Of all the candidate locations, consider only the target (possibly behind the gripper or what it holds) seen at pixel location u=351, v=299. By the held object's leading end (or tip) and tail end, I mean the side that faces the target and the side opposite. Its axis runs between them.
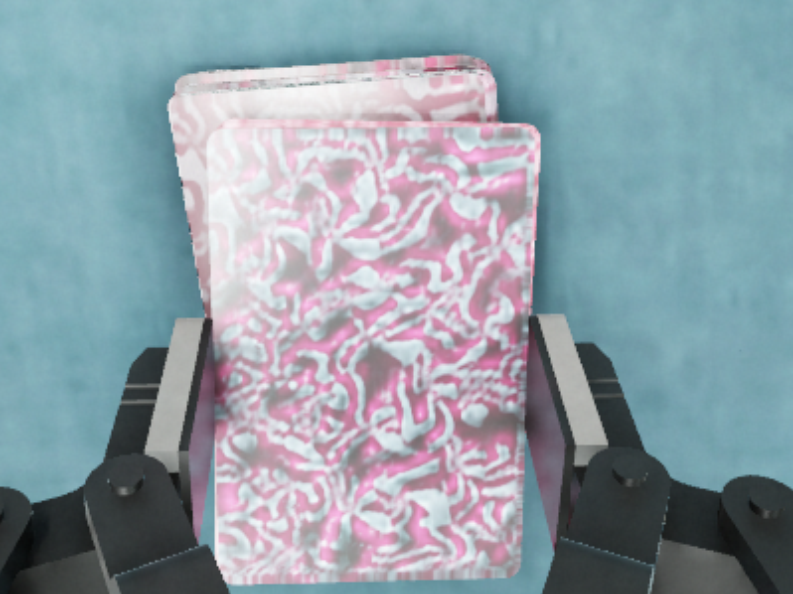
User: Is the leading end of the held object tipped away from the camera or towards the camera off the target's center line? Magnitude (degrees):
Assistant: Away, 9°
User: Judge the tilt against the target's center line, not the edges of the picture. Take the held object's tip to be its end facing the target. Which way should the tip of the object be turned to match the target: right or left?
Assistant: Right
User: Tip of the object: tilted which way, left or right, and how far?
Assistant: 3° to the left
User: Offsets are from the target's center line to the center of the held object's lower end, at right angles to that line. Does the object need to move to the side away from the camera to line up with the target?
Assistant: No
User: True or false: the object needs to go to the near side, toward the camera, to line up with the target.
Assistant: True
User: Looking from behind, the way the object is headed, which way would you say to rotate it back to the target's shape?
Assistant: Counterclockwise.
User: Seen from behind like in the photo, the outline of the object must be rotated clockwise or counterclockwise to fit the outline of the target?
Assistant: counterclockwise
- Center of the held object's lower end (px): (372, 354)
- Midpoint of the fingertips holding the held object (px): (371, 364)
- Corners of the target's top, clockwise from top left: (165, 95), (490, 70), (515, 478), (234, 493)
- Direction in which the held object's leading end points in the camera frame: [-0.04, -0.19, 0.98]
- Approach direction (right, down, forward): [0.03, -0.34, 0.94]
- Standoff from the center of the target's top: 12 mm
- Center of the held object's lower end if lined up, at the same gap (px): (348, 334)
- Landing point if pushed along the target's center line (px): (374, 318)
